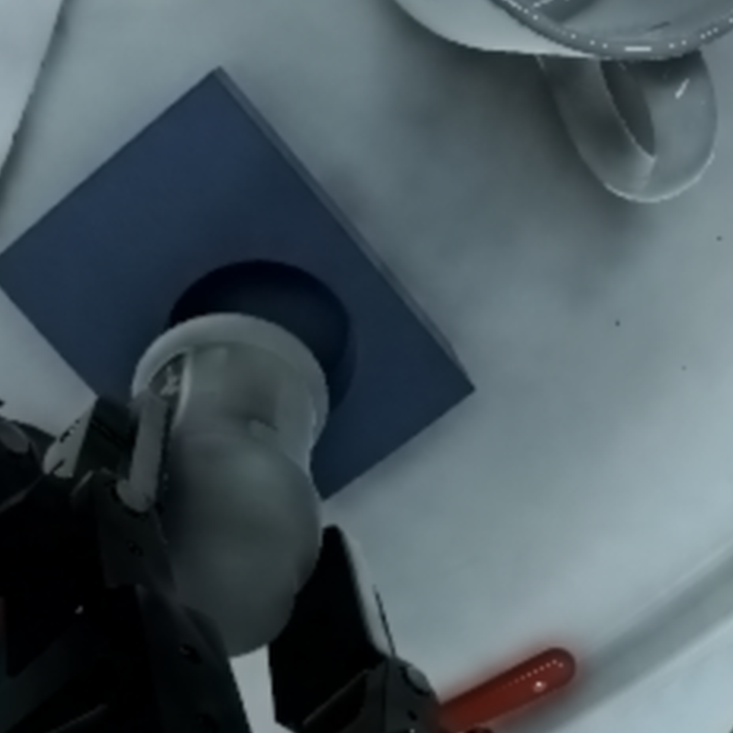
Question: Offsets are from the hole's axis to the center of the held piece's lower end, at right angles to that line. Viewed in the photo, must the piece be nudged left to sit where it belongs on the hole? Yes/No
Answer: No

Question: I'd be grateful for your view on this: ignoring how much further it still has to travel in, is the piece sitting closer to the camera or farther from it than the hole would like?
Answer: farther

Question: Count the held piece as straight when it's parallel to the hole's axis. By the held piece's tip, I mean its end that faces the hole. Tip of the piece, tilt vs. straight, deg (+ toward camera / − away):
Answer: 6°

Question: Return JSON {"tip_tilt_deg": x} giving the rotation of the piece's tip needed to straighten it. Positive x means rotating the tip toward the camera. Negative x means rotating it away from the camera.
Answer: {"tip_tilt_deg": -6}
